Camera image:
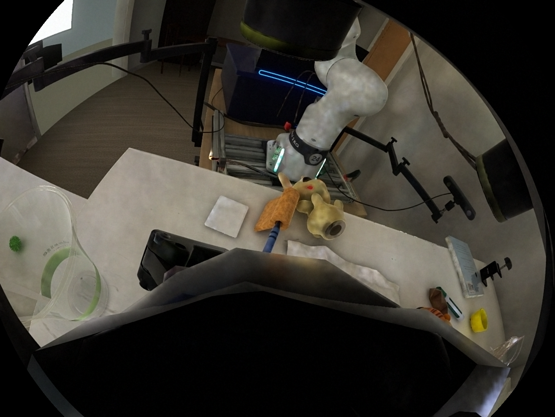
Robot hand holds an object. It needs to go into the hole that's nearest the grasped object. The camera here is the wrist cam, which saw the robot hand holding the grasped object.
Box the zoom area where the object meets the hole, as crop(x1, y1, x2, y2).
crop(220, 190, 320, 290)
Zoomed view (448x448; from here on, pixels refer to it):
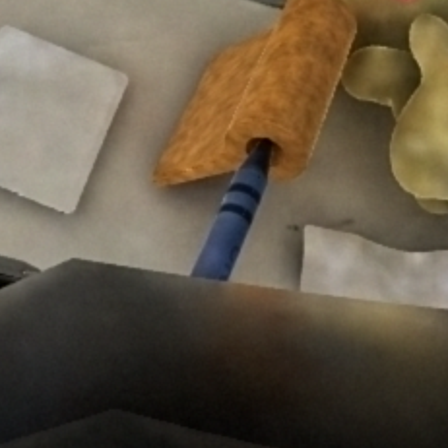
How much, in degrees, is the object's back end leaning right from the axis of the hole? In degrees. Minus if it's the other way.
-0.2
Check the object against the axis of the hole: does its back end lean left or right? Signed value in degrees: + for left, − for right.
0.2
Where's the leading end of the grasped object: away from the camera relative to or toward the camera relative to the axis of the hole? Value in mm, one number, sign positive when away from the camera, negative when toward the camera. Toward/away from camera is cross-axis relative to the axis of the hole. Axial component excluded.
-6.7
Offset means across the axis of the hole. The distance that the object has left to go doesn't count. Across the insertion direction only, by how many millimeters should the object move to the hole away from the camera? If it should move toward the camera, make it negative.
+6.7 mm
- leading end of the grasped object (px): (267, 141)
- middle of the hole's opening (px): (265, 152)
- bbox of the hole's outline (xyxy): [245, 137, 285, 166]
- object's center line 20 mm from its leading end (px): (240, 204)
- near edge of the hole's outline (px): (270, 139)
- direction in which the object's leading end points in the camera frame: [0.31, -0.66, 0.68]
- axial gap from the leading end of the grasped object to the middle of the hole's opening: 2.2 mm
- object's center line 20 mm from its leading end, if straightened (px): (240, 204)
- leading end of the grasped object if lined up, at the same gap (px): (262, 158)
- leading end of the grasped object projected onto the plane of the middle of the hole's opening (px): (270, 134)
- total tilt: 0.2°
